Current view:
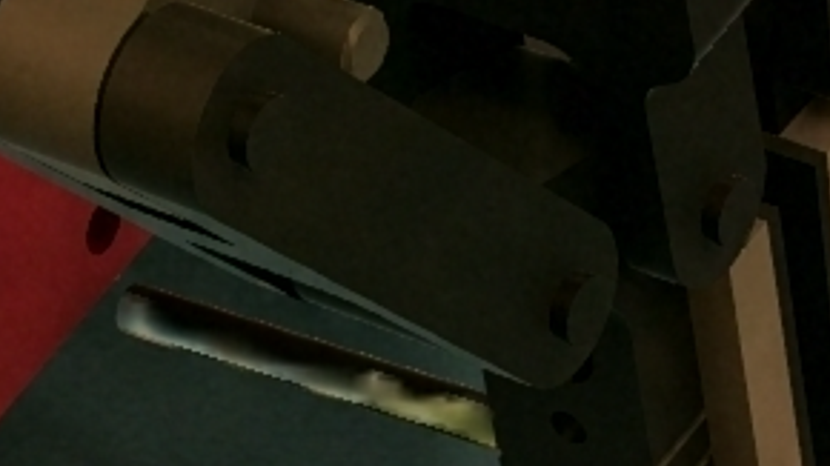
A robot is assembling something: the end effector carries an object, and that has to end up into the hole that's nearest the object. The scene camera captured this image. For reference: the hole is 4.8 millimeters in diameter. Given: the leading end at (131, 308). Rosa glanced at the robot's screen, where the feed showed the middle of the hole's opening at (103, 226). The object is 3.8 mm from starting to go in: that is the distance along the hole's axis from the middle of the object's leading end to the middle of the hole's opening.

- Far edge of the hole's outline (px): (117, 230)
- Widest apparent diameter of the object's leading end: 52 px
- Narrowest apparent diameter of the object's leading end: 29 px
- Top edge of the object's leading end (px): (139, 283)
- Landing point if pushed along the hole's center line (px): (92, 294)
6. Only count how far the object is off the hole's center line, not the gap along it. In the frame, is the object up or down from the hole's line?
It's down from the line in the frame.
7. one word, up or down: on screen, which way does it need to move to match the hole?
up
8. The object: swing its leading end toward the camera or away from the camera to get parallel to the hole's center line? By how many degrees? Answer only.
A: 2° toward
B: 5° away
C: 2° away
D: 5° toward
D
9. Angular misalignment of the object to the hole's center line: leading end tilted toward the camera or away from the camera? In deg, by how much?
Away, 5°
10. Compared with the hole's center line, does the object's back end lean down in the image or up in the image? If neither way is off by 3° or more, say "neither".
neither
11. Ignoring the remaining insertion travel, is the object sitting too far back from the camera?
Yes.
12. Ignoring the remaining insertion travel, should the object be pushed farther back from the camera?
No.
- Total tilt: 5°
